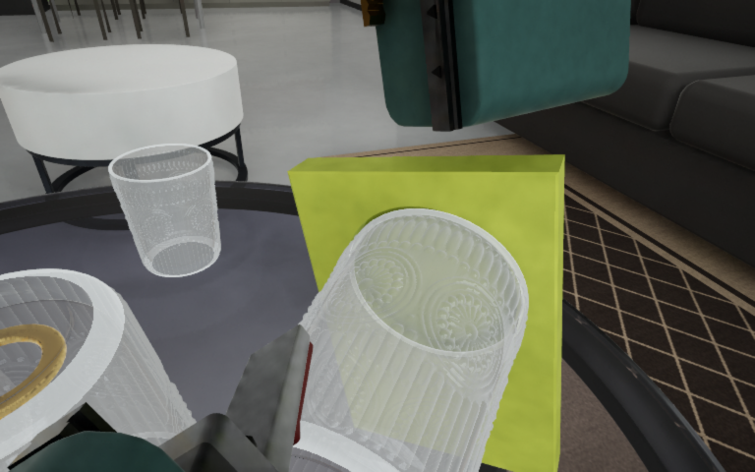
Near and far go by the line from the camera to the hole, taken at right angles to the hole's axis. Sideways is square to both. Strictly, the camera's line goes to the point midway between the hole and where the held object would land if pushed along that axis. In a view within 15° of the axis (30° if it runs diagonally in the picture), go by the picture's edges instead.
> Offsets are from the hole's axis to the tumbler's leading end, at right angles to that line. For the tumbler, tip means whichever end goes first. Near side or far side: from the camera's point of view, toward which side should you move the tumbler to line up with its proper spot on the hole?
Far side
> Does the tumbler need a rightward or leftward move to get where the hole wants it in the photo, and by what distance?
Leftward, 2.7 mm
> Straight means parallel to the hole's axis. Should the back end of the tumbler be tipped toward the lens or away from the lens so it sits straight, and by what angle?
Toward the lens, 3°
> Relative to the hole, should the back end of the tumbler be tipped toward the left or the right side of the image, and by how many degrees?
Toward the left side, 4 degrees
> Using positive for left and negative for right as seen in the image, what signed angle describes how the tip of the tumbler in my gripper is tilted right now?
4°
